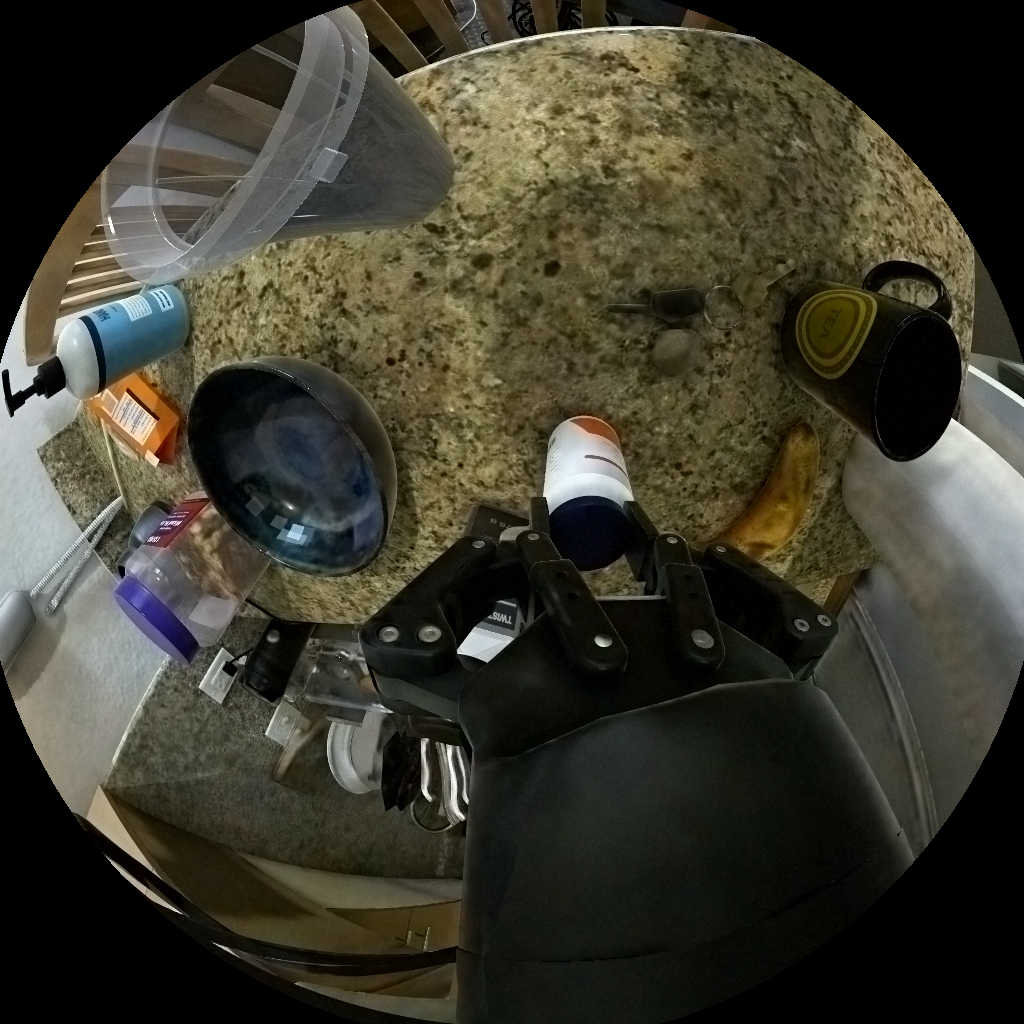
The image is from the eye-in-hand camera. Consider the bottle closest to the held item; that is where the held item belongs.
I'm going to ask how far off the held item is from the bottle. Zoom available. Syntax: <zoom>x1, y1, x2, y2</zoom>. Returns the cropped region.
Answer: <zoom>510, 450, 680, 620</zoom>
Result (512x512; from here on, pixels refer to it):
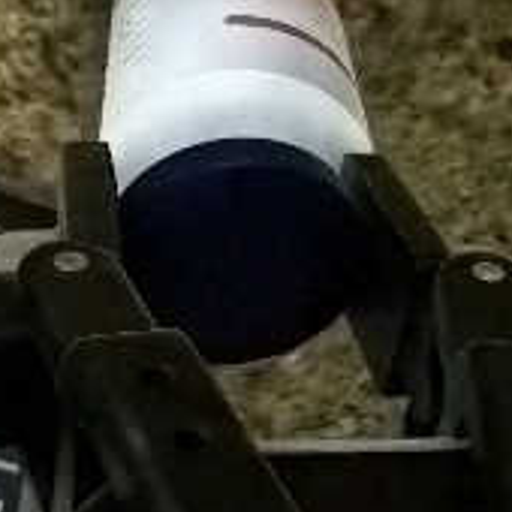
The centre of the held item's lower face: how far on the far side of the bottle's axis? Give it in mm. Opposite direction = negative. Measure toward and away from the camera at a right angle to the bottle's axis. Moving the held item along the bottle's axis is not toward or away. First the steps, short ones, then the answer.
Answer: Leading end at (231, 245), bottle at (242, 292)
Gap along the axis ≈ 3.6 mm
Pushed straight on, it lands at (230, 229)
Its miss has a component of 64.0 px closer to the camera
Scale that way ≈ 4.89 px/mm
Offset = 64.0 / 4.89 = 13.1 mm
Final answer: -13.1
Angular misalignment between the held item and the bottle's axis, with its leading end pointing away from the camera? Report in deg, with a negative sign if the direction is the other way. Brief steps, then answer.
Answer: If it were straight, the held item would be seen about 41° from end-on
It's seen about 40° from end-on
Its rear end leans 41 - 40 = 1° closer to the camera, so its leading end points farther from the camera
Final answer: 1
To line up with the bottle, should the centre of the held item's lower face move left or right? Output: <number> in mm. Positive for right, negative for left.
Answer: 1.3
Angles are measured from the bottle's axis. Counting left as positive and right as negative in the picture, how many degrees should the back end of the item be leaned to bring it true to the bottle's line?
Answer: 5°
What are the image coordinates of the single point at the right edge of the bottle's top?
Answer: (347, 287)
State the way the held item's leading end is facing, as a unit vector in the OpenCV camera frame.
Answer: [0.03, -0.59, 0.80]
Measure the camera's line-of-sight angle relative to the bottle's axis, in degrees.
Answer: 43°
